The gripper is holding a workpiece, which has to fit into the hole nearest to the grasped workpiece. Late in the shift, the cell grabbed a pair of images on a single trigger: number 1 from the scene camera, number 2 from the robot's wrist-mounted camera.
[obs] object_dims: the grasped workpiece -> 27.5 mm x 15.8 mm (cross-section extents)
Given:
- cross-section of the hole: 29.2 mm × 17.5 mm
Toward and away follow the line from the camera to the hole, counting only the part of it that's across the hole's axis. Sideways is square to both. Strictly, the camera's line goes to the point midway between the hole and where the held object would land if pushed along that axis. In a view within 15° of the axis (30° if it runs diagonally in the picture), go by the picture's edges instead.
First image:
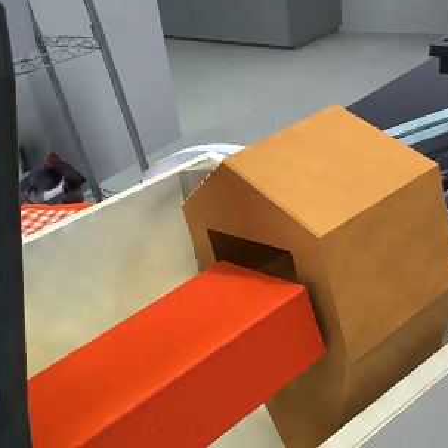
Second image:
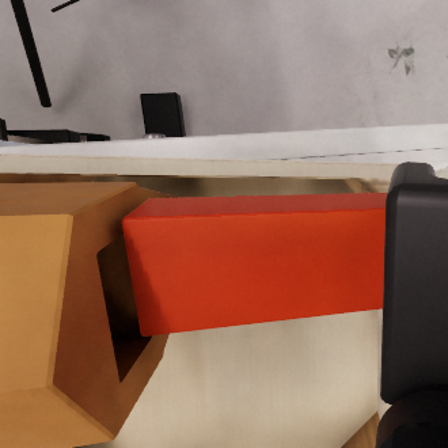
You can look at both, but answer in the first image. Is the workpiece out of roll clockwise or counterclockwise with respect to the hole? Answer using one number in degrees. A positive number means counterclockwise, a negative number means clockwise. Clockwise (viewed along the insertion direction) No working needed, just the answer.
+2
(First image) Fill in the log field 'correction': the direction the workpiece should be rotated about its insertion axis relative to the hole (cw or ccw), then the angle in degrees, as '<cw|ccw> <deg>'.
cw 2
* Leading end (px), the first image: (270, 302)
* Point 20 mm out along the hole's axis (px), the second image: (229, 292)
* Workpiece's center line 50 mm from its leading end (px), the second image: (365, 250)
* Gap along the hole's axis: 2.3 mm
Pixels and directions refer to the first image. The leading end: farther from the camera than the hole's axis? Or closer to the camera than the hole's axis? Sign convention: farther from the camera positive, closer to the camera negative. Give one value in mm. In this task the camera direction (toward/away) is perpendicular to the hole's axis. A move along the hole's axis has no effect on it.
-3.1
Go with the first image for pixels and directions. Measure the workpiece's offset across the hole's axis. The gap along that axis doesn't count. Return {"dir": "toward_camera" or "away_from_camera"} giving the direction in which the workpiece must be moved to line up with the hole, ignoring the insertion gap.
{"dir": "away_from_camera"}
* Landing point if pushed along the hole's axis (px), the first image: (278, 297)
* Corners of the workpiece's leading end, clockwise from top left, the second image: (119, 218), (147, 197), (163, 301), (140, 338)
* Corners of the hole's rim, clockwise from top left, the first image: (206, 228), (291, 251), (311, 327), (225, 291)
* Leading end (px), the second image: (144, 265)
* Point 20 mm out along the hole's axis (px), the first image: (183, 317)
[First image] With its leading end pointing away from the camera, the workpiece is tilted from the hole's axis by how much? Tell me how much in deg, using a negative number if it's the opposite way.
-1
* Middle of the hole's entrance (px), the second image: (128, 300)
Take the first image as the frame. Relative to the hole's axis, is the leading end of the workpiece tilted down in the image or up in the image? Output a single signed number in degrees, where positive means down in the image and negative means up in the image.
-1
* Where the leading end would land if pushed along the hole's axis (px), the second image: (131, 265)
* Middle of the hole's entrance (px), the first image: (254, 273)
